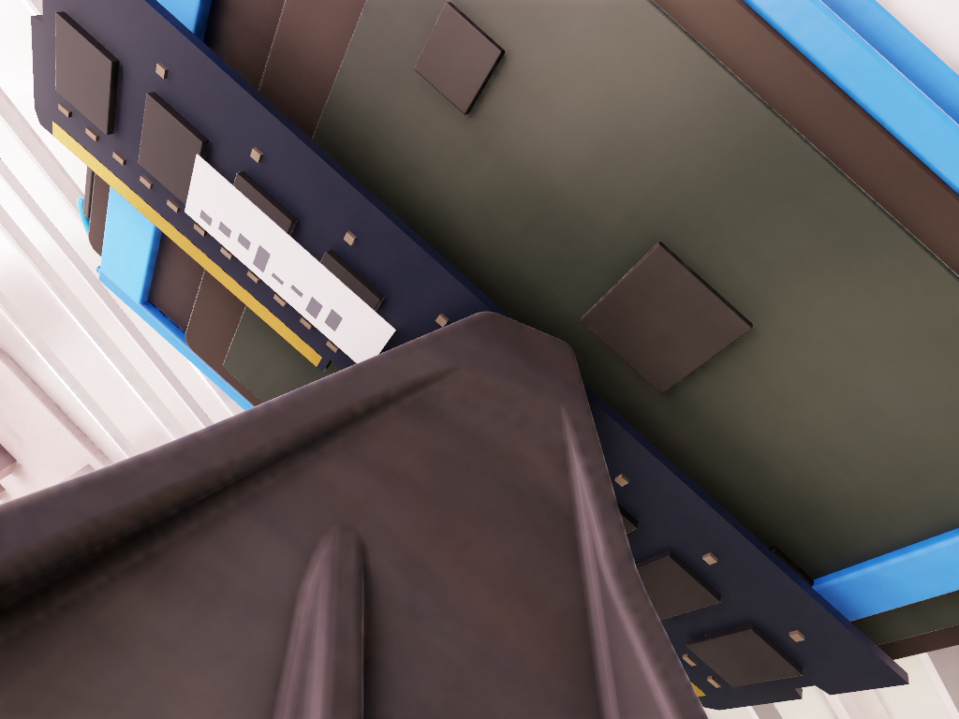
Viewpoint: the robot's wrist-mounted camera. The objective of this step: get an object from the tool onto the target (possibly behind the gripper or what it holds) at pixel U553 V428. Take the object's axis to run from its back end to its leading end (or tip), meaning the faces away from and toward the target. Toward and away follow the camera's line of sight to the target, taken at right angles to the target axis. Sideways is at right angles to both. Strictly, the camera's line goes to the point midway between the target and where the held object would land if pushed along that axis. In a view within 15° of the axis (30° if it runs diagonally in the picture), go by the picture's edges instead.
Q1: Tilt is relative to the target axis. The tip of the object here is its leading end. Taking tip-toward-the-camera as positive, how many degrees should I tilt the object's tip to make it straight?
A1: -3 degrees
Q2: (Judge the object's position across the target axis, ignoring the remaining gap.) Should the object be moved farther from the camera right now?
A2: Yes
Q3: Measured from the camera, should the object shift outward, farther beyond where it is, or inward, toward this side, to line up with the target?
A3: Outward
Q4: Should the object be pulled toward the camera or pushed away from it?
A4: pushed
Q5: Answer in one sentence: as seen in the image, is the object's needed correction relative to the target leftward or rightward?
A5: Its needed correction is rightward.
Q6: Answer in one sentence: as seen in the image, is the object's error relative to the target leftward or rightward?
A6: Its error is leftward.
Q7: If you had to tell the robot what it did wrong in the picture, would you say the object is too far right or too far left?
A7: I'd say it's too far left.
